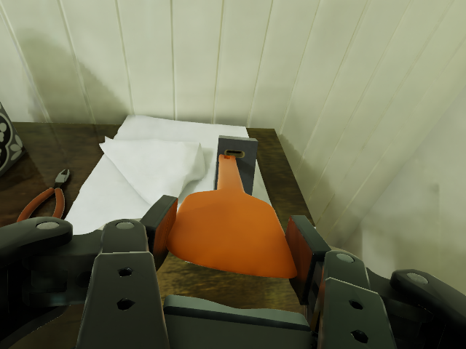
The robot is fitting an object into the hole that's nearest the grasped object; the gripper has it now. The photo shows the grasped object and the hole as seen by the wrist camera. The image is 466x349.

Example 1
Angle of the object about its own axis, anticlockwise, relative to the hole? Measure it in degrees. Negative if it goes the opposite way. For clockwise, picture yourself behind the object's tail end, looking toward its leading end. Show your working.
Across its leading end, its midline runs from (219, 156) to (235, 158)
Matched to the hole, that would run from (219, 156) to (235, 157)
So it's rolled about 1° clockwise
=> -1

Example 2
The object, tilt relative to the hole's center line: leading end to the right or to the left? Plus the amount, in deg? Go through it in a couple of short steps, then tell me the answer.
Leading end at (227, 157)
50 mm back along its center line: (227, 164)
If it were straight, that would be at (227, 165)
The difference has a component of 0.1 px to the right
At about 0.86 px/mm, that's 0.1 / 0.86 = 0.1 mm
Its tail end leans asin(0.1 / 50) = 0° that way
=> 0°

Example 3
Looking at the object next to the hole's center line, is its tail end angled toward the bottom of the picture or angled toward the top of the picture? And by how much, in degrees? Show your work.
Leading end at (227, 157)
50 mm back along its center line: (227, 164)
If it were straight, that would be at (227, 165)
The difference has a component of 0.6 px toward the top of the picture
At about 0.84 px/mm, that's 0.6 / 0.84 = 0.7 mm
Its tail end leans asin(0.7 / 50) = 1° that way, so its leading end points toward the bottom of the picture
=> 1° up

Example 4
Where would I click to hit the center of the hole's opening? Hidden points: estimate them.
(234, 153)

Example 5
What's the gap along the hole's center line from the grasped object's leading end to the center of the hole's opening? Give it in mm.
Unclear from nearly end-on: roughly 0 to 19 mm. A side view would help.

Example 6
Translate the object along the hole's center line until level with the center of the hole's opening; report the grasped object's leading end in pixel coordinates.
(227, 156)
